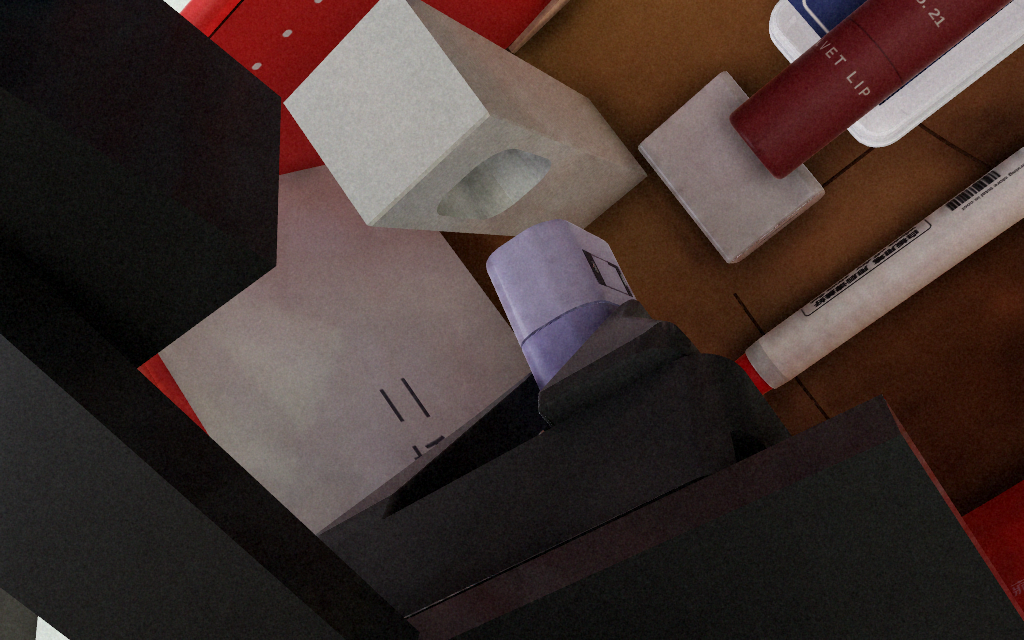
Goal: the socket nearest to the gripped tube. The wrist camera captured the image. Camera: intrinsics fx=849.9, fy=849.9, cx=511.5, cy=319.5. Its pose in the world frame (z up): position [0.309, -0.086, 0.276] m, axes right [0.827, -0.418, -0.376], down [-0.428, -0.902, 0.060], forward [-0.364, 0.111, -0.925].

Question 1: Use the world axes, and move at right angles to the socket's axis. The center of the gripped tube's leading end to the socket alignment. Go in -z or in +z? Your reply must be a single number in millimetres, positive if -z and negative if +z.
-0.2
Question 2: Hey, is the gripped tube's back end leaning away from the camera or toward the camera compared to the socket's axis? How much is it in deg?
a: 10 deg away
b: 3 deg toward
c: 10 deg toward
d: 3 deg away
c
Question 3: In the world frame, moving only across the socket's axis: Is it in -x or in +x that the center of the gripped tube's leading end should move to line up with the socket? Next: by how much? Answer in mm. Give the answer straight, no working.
-x, 0.4 mm
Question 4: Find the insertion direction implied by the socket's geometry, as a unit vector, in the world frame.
[-0.19, 0.98, 0.00]
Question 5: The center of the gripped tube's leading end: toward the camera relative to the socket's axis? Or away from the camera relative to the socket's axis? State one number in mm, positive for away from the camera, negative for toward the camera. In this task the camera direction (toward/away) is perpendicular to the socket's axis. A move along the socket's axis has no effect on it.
0.1
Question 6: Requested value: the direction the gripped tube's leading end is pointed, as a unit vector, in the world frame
[-0.07, 0.97, -0.21]
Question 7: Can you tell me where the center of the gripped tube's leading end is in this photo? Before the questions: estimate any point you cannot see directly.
(548, 253)
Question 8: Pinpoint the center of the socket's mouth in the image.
(497, 186)
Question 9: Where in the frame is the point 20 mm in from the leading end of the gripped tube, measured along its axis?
(585, 331)
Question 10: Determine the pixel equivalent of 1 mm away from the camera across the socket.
1.4
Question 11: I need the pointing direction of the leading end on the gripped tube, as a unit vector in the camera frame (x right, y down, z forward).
[-0.38, -0.86, 0.33]
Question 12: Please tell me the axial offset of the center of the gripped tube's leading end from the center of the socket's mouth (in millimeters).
19.7 mm
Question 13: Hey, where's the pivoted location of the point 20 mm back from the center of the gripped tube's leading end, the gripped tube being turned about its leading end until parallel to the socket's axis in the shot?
(600, 325)
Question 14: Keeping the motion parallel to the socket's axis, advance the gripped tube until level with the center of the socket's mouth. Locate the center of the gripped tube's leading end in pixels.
(498, 185)
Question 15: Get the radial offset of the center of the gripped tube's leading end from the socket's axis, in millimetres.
0.4 mm
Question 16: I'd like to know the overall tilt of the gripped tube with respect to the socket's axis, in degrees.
14 deg
